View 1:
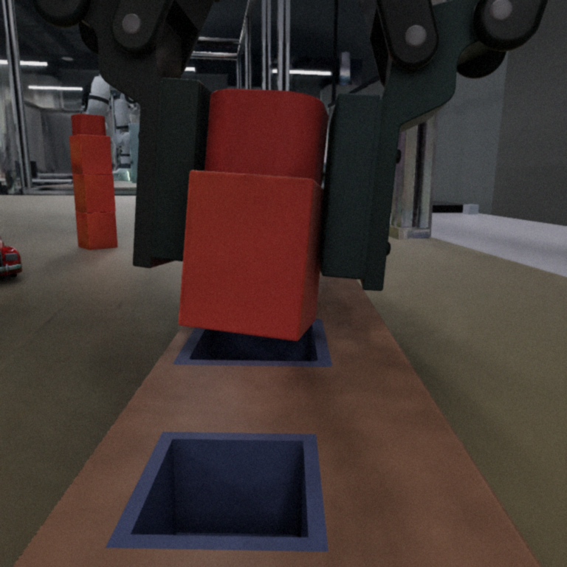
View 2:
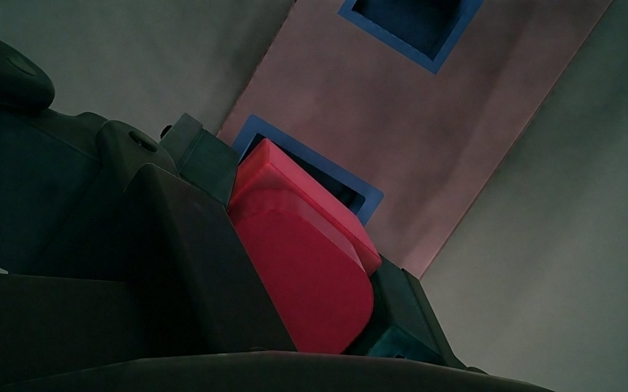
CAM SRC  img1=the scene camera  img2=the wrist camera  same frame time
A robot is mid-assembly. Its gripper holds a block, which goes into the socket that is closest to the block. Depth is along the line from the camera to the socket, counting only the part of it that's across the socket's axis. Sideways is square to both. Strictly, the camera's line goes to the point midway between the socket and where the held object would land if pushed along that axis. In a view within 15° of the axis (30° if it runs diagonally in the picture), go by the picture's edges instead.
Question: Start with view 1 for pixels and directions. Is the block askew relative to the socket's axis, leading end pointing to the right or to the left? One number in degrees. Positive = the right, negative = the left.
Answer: -5
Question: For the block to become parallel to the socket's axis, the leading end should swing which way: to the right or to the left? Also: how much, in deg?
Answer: right, 5 deg
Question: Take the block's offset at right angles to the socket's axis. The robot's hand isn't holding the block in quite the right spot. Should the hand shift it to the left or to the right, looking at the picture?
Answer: It should shift it to the right.
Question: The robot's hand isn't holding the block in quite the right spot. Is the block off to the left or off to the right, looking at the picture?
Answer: It's off to the left.
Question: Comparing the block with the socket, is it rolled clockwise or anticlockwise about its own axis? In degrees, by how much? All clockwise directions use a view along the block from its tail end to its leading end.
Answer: clockwise, 11 deg
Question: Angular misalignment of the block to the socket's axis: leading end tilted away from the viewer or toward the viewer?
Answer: toward
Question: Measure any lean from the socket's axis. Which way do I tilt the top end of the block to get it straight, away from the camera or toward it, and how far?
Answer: Toward the camera, 7 degrees
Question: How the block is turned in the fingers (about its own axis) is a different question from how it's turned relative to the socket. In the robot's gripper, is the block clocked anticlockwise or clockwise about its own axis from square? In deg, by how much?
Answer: clockwise, 5 deg
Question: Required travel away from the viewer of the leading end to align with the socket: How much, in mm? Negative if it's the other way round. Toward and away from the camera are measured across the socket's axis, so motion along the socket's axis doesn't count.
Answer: +0.9
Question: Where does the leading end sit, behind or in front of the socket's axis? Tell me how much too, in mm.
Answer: in front, 0.9 mm
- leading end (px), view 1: [252, 322]
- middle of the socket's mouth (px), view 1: [257, 338]
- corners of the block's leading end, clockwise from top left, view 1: [176, 325], [218, 308], [315, 320], [298, 341]
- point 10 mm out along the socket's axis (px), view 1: [257, 304]
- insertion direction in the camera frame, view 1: [-0.01, 0.98, 0.22]
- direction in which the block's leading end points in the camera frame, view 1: [-0.09, 0.99, 0.10]
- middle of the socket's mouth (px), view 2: [278, 219]
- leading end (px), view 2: [270, 225]
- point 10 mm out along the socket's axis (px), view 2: [274, 230]
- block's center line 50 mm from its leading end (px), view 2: [275, 289]
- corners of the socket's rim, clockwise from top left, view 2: [255, 131], [367, 198], [299, 301], [192, 239]
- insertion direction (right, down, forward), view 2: [0.06, -0.26, 0.96]
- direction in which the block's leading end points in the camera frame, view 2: [-0.07, -0.20, 0.98]
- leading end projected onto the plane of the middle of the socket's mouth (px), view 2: [272, 219]
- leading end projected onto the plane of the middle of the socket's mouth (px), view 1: [252, 339]
